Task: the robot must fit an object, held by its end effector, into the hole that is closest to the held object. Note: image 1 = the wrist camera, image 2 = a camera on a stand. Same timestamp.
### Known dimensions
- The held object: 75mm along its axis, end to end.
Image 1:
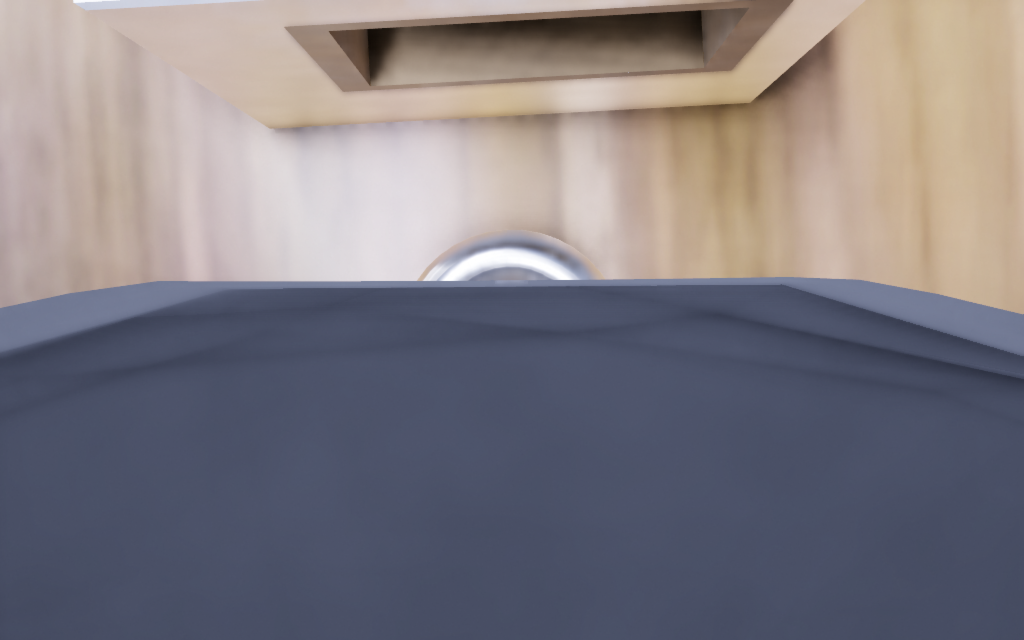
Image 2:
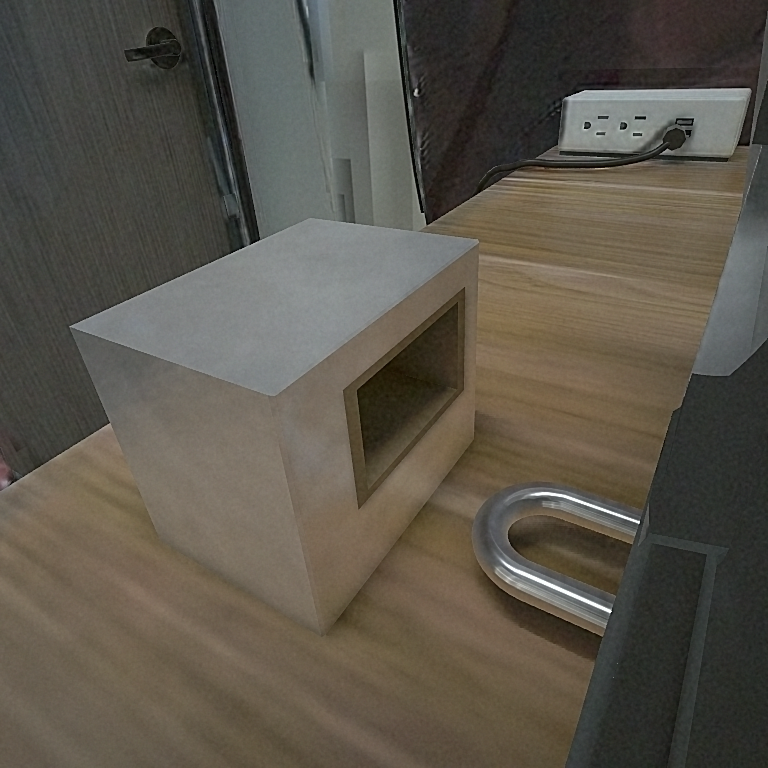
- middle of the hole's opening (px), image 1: [537, 51]
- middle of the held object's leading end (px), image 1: [505, 229]
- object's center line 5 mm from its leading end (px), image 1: [507, 263]
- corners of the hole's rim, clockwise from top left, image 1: [328, 31], [749, 7], [704, 67], [370, 86]
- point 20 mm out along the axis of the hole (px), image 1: [545, 220]
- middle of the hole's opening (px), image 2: [415, 389]
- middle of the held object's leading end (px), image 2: [478, 512]
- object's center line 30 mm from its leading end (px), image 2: [610, 562]
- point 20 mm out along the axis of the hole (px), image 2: [496, 413]
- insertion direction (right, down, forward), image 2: [-0.84, -0.25, 0.48]
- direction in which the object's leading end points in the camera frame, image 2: [-0.84, -0.24, 0.48]
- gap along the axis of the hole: 18.9 mm
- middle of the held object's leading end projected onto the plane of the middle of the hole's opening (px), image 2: [408, 486]
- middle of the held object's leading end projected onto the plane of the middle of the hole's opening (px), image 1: [498, 99]
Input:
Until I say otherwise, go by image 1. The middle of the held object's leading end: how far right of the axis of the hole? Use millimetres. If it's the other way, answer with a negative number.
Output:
-5.3
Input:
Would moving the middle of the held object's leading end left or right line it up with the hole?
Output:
right
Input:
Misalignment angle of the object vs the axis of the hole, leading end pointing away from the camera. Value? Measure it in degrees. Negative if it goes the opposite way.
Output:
0
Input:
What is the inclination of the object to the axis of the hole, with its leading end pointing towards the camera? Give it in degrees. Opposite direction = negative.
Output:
0
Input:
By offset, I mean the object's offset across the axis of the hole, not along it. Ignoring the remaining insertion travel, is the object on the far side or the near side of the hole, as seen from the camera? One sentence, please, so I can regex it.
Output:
It is on the far side.
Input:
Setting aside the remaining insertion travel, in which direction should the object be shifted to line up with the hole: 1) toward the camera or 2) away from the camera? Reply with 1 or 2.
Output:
1
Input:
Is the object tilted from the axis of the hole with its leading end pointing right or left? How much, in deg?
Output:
0°
